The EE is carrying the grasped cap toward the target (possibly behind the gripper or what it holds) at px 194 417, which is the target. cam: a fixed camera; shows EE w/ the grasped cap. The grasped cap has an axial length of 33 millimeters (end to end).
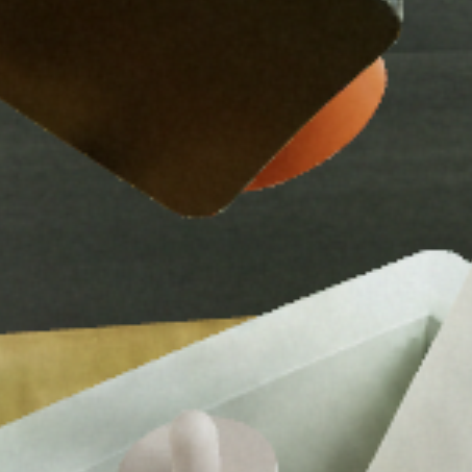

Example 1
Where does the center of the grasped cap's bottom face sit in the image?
[281, 115]
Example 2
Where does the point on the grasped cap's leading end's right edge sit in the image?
[387, 77]
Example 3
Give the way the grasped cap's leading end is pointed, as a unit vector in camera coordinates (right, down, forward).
[0.35, 0.75, 0.56]
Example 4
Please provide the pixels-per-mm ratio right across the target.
13.6
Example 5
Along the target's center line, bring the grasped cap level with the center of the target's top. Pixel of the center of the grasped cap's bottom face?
[259, 402]
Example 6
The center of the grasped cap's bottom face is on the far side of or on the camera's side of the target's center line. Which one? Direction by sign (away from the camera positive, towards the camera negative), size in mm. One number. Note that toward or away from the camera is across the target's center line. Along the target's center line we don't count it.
2.1
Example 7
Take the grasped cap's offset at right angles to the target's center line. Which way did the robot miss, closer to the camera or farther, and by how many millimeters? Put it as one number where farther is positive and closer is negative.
+2.1 mm
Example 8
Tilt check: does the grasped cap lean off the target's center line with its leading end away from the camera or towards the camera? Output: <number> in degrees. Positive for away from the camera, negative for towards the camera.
5.2
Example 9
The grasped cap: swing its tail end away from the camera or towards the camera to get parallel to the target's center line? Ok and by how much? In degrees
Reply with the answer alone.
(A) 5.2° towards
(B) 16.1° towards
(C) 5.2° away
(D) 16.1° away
C
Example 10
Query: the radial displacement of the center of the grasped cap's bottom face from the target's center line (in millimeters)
5.2 mm
